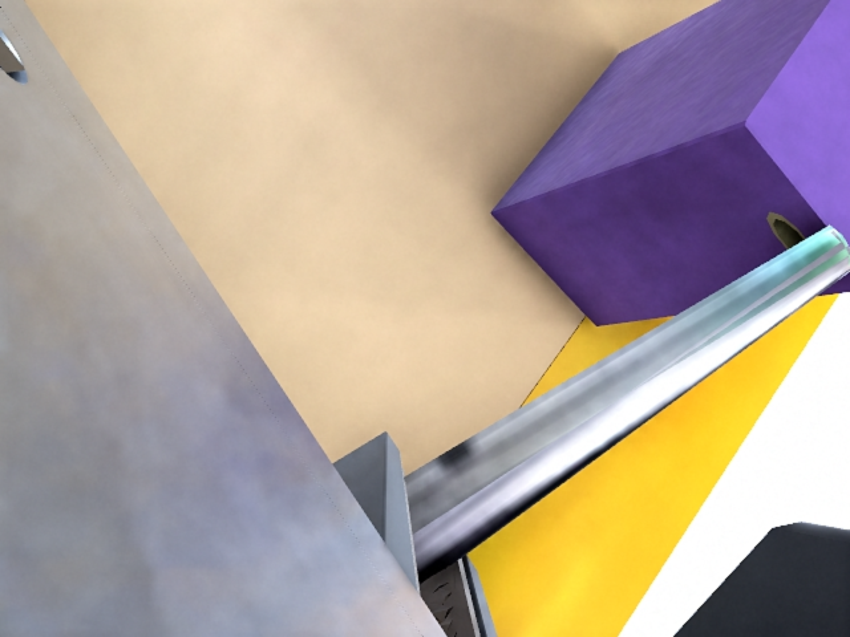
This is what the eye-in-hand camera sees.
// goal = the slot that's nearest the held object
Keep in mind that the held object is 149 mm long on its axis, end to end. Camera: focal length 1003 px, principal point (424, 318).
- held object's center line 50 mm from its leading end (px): (566, 428)
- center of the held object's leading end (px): (846, 244)

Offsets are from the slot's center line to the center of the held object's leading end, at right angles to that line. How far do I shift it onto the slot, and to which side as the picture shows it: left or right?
5.7 mm to the left

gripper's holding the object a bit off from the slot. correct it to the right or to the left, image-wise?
to the left
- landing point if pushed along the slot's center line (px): (849, 239)

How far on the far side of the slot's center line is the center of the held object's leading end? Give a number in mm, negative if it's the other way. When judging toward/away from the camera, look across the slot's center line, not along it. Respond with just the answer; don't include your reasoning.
-7.5

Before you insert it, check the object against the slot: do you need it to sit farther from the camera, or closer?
Farther
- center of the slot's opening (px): (798, 246)

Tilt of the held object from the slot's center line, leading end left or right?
right
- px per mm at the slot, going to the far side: 3.9
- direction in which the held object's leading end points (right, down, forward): [0.84, -0.55, 0.03]

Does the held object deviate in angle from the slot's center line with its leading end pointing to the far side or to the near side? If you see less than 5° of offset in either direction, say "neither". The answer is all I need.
near side

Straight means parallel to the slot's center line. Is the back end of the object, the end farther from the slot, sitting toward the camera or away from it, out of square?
Away from it
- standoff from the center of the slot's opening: 1.1 mm
